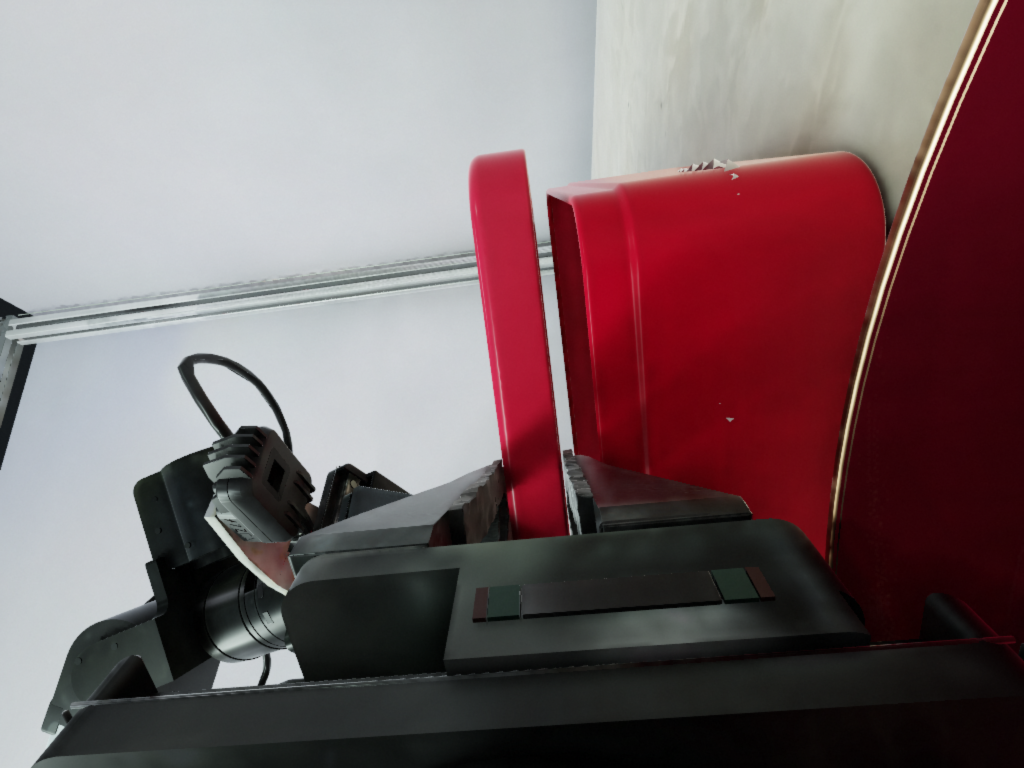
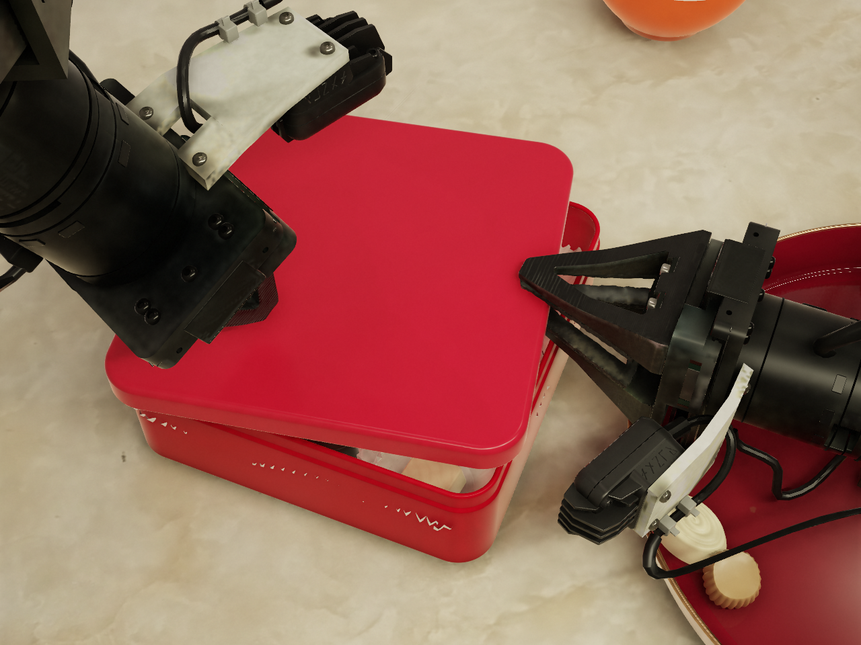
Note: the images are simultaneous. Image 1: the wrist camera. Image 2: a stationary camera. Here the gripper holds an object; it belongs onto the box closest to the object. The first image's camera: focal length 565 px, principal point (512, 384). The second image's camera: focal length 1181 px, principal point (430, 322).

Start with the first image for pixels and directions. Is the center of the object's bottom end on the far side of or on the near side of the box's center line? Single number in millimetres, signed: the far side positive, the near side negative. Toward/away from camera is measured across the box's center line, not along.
7.8
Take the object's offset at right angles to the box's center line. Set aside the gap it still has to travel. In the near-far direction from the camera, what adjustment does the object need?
Move it nearer the camera.
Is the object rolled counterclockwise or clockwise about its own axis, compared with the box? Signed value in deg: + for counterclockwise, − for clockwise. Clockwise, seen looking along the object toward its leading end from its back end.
10.1
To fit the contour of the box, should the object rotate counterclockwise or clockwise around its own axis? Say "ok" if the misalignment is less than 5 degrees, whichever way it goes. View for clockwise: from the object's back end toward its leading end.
clockwise
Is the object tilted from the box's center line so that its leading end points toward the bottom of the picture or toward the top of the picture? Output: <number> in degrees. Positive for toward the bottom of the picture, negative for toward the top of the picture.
0.6
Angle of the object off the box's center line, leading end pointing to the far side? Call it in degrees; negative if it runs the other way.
-0.6
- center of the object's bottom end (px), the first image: (557, 424)
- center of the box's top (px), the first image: (579, 426)
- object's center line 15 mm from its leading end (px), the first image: (521, 428)
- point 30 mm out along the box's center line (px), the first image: (505, 434)
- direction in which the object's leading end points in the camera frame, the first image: [0.99, -0.11, -0.07]
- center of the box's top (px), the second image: (372, 288)
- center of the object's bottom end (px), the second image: (355, 275)
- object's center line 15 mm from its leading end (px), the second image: (353, 254)
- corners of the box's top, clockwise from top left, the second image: (284, 117), (609, 211), (485, 509), (108, 375)
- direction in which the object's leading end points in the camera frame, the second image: [0.00, 0.61, 0.79]
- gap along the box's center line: 8.5 mm
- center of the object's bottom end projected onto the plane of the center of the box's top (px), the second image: (356, 286)
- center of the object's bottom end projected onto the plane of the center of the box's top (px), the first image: (577, 422)
